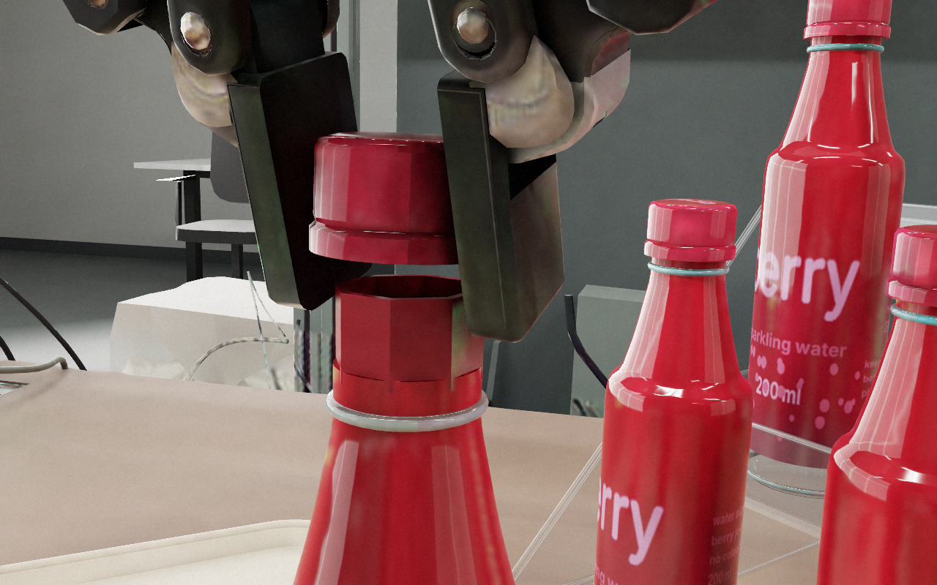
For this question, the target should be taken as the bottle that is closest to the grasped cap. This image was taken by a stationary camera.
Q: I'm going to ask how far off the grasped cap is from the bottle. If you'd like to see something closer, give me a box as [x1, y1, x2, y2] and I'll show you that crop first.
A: [240, 60, 570, 390]
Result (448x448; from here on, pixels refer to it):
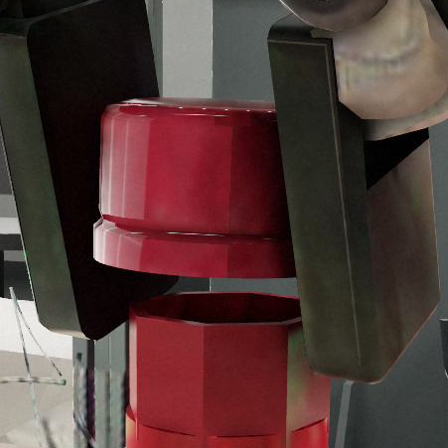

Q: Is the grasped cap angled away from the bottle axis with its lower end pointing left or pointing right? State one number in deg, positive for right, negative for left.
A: -1

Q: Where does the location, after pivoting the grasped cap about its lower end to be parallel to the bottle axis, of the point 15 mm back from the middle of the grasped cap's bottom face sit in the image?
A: [223, 127]

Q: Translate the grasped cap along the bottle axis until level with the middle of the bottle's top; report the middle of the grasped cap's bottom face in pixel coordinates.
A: [222, 309]

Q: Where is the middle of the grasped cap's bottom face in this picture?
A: [222, 259]

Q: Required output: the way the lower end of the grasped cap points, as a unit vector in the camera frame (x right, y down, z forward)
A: [-0.04, 0.98, 0.17]

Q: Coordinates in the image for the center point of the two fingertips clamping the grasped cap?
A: [238, 312]

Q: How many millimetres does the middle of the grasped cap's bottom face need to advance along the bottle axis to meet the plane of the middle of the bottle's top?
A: 5.8 mm

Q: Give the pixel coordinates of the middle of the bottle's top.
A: [229, 307]

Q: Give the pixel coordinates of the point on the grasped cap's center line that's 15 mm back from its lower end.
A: [226, 127]

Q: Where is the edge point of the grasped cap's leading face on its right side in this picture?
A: [349, 264]

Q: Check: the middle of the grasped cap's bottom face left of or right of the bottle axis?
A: left

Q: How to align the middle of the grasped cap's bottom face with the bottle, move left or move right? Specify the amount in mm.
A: right, 0.9 mm
